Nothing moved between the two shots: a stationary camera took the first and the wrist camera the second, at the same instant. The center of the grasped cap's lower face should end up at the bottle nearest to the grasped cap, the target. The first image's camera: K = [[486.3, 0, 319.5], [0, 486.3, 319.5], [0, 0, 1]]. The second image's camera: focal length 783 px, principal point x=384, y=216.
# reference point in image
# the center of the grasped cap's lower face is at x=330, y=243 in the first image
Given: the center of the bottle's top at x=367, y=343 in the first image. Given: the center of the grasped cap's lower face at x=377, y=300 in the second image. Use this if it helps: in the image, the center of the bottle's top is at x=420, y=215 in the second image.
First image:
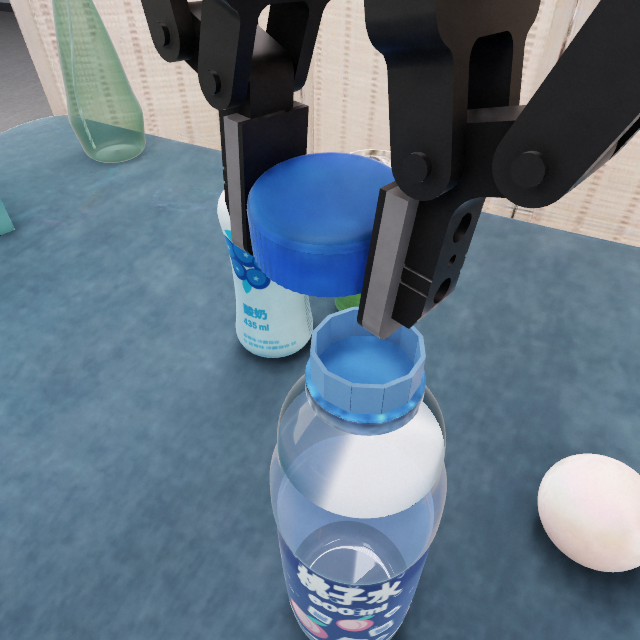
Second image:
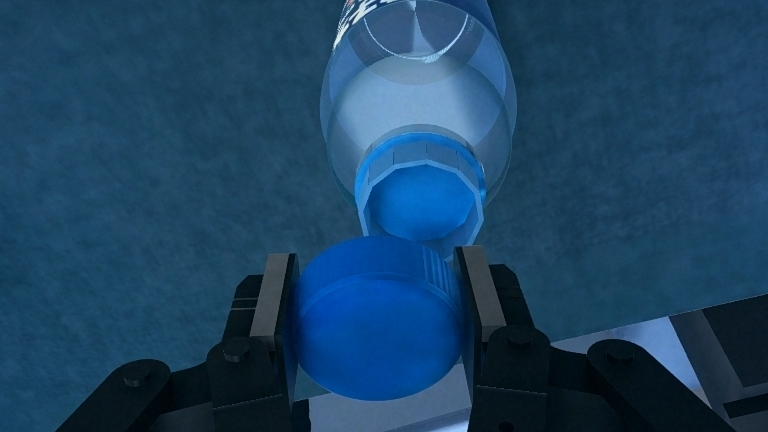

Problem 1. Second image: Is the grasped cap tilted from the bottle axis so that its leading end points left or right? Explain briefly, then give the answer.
Leading end at x=377, y=300
10 mm back along its center line: x=378, y=329
If it were straight, that would be at x=376, y=326
The difference has a component of 2.4 px right
At about 4.33 px/mm, that's 2.4 / 4.33 = 0.6 mm
Its tail end leans asin(0.6 / 10) = 3° that way, so its leading end points left
Answer: left
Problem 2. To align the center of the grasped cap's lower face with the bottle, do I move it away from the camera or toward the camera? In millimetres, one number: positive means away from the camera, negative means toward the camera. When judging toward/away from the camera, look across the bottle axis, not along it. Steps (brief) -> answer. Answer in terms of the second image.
The second image: leading end at x=377, y=300, bottle at x=420, y=215
The first image: leading end at x=330, y=243, bottle at x=367, y=343
Let g be the gap along the axis, d the offset away from the second image's camera, and s the offset to the right in the second image
s ≈ -11.2 mm
In the second image it looks 20.0 mm out along the axis: 0.51 g + 0.86 d + 0.04 s = 20.0
In the first image it looks 25.1 mm out along the axis: 0.71 g - 0.57 d - 0.42 s = 25.1
Solving: g = 32.4 mm, d = 4.6 mm
Answer: -4.6
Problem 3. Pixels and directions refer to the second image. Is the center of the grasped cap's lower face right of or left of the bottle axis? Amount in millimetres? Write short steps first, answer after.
Leading end at x=377, y=300, bottle at x=420, y=215
Gap along the axis ≈ 32.5 mm
Pushed straight on, it lands at x=380, y=230
Its miss has a component of 40.7 px left
Scale that way ≈ 3.63 px/mm
Offset = 40.7 / 3.63 = 11.2 mm
Answer: left, 11.2 mm
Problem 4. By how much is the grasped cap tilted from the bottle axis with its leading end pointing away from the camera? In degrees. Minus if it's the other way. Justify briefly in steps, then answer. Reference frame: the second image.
If it were straight, the grasped cap would be seen about 37° from end-on
It's seen about 42° from end-on
Its tail end leans 42 - 37 = 5° away from the camera, so its leading end points toward the camera
Answer: -5
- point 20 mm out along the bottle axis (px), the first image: x=372, y=291
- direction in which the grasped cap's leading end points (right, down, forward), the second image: [-0.04, -0.58, 0.81]
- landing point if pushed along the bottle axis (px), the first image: x=329, y=333
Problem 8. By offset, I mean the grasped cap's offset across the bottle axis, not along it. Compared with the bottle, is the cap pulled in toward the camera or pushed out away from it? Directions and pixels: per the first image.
Pushed out
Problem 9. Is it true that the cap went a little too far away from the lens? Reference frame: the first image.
Yes
